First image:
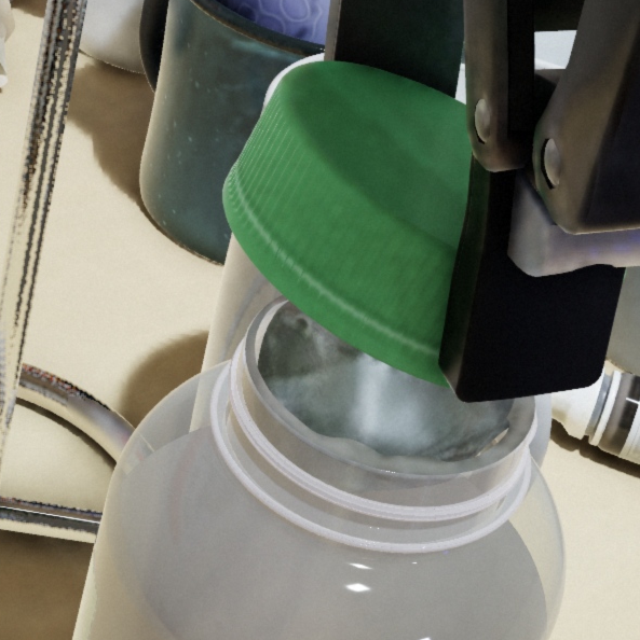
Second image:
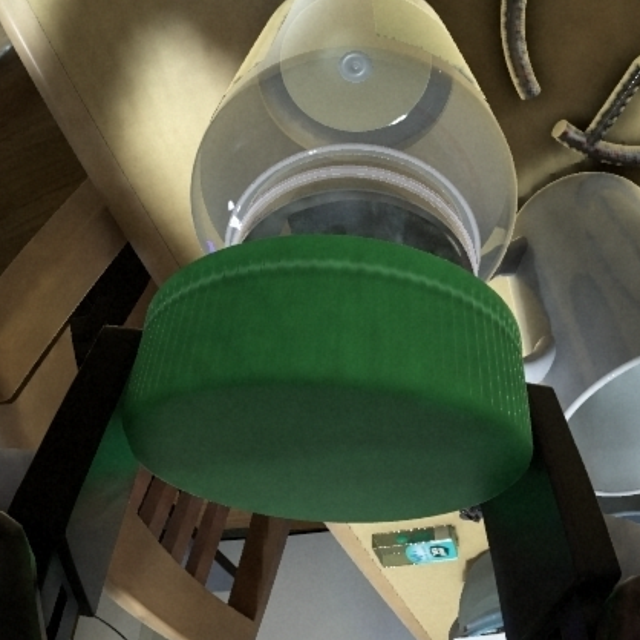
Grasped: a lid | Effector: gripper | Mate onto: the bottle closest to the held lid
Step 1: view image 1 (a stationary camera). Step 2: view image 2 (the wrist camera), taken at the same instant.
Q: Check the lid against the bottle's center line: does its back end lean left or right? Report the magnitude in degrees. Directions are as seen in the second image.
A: left, 1°

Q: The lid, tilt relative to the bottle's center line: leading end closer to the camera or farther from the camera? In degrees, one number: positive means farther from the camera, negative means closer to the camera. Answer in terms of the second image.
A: -14

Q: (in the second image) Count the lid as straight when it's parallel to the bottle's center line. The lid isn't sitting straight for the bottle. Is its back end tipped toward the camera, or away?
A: Away

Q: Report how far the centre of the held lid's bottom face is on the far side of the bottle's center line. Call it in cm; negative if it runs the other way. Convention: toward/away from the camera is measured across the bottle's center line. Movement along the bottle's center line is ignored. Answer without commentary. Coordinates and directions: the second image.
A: -0.7

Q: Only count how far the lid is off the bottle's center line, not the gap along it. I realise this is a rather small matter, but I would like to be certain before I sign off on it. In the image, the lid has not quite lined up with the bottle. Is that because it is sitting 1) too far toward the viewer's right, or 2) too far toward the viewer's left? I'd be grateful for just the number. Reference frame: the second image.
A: 2

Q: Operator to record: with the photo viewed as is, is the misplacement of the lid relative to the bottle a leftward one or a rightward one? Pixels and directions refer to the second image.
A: Leftward
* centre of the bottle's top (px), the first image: (392, 370)
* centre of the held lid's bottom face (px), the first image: (399, 268)
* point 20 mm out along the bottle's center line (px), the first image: (425, 270)
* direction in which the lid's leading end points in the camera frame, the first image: [-0.49, 0.82, 0.29]
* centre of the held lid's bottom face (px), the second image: (331, 359)
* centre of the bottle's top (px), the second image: (351, 299)
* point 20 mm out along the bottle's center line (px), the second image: (349, 375)
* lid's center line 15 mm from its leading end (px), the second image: (325, 449)
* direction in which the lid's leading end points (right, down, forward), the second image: [0.07, -0.81, 0.58]
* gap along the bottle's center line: 2.3 cm
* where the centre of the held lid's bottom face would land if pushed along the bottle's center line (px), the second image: (336, 270)
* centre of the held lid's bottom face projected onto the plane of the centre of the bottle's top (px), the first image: (362, 387)

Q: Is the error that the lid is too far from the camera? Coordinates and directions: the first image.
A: No

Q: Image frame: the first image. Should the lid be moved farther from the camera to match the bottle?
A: Yes

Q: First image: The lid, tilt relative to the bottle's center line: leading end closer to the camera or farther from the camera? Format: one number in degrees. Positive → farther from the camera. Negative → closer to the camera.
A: -8

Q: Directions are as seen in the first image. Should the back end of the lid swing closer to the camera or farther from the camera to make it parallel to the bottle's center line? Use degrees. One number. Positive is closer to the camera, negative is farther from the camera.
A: 8
